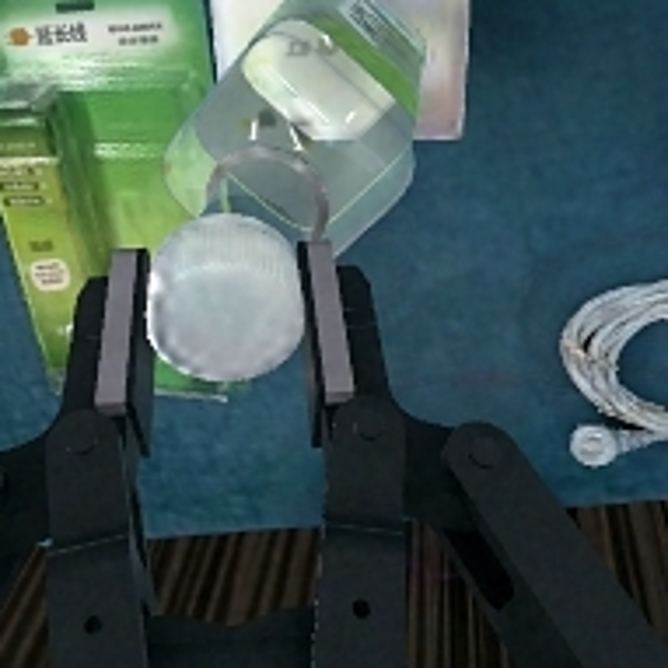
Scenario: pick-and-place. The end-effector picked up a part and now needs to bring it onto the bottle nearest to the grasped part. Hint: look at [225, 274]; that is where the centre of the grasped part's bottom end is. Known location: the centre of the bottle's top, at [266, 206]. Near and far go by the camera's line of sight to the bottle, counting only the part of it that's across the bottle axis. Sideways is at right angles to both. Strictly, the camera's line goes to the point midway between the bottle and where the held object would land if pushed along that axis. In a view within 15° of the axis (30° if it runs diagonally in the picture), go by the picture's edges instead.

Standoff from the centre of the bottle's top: 32 mm
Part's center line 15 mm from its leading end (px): [225, 320]
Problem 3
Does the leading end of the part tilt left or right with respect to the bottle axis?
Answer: Left
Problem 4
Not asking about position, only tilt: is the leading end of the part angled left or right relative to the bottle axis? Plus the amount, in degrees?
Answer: Left, 16°
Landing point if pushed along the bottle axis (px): [257, 207]
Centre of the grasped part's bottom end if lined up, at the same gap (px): [235, 274]
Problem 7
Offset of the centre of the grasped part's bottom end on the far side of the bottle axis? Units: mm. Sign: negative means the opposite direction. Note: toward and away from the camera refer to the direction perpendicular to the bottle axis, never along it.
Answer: 1
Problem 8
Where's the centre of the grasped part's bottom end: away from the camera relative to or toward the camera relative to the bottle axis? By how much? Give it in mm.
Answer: Away, 1 mm
